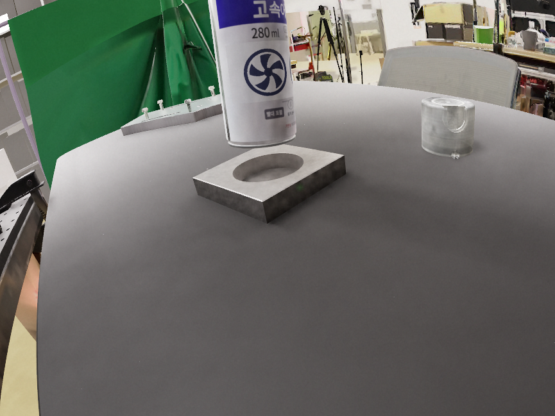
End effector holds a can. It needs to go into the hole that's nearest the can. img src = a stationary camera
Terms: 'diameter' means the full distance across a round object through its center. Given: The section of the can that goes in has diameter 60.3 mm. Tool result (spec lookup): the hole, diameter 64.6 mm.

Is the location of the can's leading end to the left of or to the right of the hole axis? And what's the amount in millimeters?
0 mm
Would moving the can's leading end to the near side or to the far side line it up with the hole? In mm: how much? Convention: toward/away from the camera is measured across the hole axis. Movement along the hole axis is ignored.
Hard to tell from this view: probably between 9 mm to the near side and 2 mm to the far side. A closer look or another angle would help.
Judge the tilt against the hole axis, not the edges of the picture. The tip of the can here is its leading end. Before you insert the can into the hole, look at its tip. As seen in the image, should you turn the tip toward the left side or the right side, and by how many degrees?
The right side, 5.4 degrees
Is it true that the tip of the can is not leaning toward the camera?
No
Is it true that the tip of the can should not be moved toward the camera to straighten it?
Yes
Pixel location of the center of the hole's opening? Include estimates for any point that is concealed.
(267, 166)
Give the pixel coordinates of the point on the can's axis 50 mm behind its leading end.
(255, 83)
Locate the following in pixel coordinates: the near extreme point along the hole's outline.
(270, 180)
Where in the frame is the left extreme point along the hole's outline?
(232, 173)
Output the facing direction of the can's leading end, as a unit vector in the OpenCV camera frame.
[0.11, 0.85, 0.51]
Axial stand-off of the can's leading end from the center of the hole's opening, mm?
25 mm
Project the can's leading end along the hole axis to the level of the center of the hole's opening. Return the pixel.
(267, 166)
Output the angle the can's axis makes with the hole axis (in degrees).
6.6°
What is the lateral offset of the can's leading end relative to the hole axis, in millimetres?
0 mm
